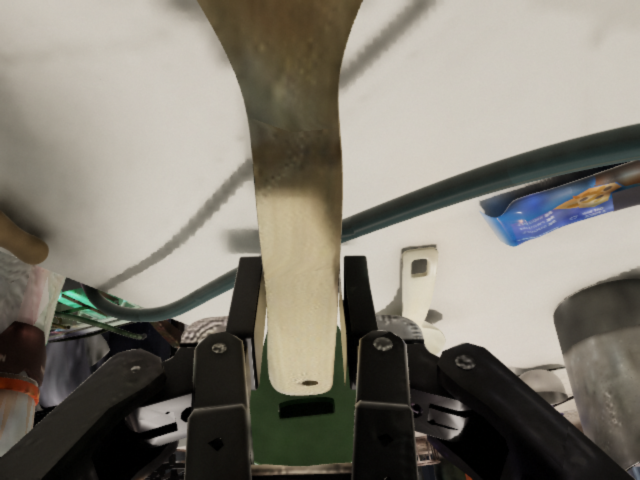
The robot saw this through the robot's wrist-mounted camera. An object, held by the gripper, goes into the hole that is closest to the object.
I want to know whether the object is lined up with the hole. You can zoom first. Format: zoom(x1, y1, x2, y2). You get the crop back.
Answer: zoom(240, 280, 400, 440)
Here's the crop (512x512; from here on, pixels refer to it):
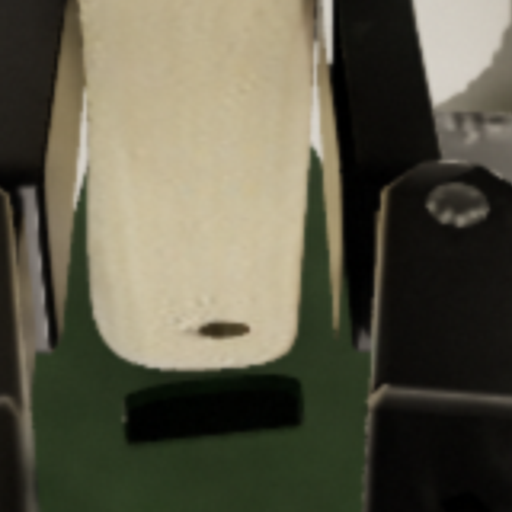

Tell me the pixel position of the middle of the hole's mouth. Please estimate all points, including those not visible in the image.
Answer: (213, 406)

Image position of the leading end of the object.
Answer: (201, 351)

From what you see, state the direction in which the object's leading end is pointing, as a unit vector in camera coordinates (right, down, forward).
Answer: [-0.01, 0.56, 0.83]

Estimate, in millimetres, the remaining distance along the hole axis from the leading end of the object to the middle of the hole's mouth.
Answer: Can't tell exactly when looking along the axis: probably 11 to 41 mm. A side view would help.

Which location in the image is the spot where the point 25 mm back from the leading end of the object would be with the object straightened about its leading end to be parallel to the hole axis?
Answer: (201, 313)

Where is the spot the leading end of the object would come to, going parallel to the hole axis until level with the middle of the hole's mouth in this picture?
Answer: (200, 390)

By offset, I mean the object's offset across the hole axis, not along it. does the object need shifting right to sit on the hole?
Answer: yes

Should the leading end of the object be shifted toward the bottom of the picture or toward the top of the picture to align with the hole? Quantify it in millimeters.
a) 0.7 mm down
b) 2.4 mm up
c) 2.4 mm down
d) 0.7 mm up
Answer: c

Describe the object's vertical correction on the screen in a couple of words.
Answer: Move it down

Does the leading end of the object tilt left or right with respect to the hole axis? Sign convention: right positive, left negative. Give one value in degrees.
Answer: 1

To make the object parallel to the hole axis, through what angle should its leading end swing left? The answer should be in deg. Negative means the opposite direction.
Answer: 1

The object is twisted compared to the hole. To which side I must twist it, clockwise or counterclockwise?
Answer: Counterclockwise

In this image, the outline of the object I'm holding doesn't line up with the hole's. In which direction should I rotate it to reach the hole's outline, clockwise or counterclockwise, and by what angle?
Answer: Counterclockwise, 5°.

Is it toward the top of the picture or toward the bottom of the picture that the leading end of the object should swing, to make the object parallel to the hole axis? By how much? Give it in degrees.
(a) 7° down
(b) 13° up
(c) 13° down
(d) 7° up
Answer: d

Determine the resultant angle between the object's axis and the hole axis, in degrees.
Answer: 7
